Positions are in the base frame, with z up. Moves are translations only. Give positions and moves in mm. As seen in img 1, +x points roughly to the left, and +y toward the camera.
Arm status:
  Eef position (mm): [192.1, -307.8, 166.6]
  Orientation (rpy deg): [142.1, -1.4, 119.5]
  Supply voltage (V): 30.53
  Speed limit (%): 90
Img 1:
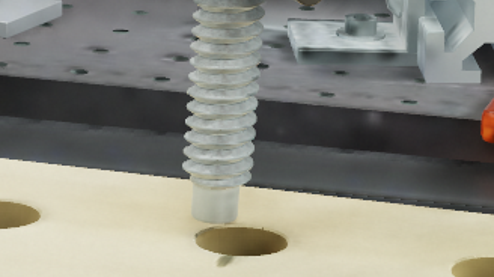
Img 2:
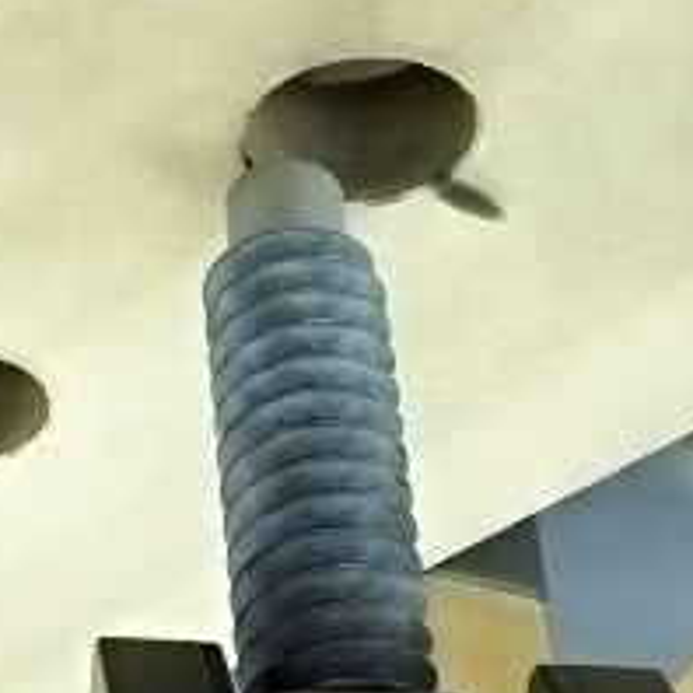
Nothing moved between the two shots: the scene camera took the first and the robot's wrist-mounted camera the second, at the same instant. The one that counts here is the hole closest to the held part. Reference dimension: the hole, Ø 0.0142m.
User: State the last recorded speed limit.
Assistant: 90%

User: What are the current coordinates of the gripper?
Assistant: [192.1, -307.8, 166.6]

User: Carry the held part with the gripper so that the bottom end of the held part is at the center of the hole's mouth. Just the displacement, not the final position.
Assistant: [-4.8, 2.7, -2.5]
